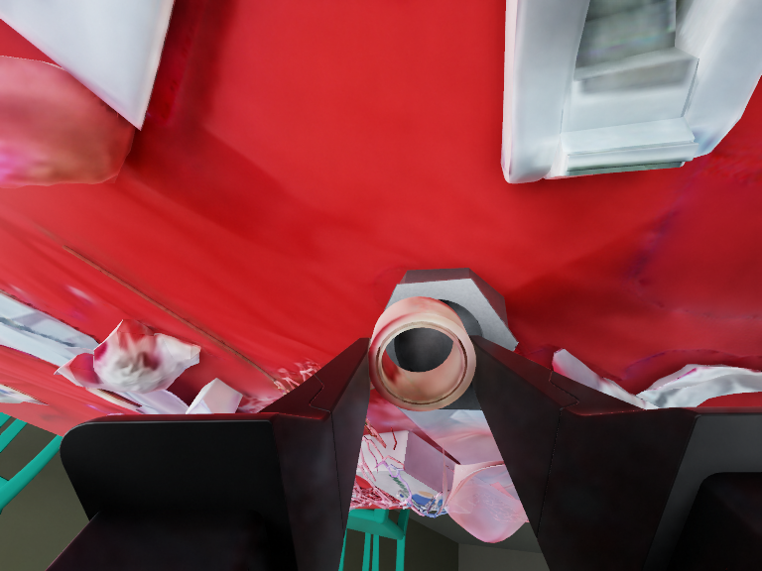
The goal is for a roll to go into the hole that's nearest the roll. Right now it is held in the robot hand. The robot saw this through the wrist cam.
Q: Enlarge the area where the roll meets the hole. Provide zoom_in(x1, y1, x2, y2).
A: zoom_in(300, 230, 540, 470)
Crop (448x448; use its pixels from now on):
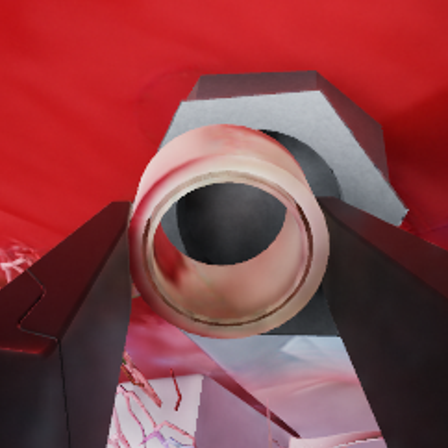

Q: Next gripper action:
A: Tilt the roll's tail end 9° left and 16° up in the image, pivoting on its leading end. Shift the roll 7.1 mm right and 2.8 mm down in the image. Then slide it straight in.

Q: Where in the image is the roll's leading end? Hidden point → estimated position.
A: (222, 206)

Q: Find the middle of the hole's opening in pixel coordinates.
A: (258, 214)

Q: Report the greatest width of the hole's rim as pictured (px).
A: 175

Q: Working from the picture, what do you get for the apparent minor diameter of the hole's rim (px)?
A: 166

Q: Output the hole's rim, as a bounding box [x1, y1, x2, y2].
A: [176, 129, 347, 299]

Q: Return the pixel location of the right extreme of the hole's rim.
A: (348, 218)

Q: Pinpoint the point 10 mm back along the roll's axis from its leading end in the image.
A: (224, 230)

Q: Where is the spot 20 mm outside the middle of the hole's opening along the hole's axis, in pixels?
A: (252, 234)

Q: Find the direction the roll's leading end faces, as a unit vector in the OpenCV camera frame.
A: [0.07, -0.27, 0.96]

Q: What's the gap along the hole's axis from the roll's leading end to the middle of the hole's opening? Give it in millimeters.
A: Hard to tell when looking along the axis: about 0 to 13 mm. A look from the side would settle it.

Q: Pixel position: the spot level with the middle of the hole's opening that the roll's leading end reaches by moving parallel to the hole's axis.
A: (226, 200)
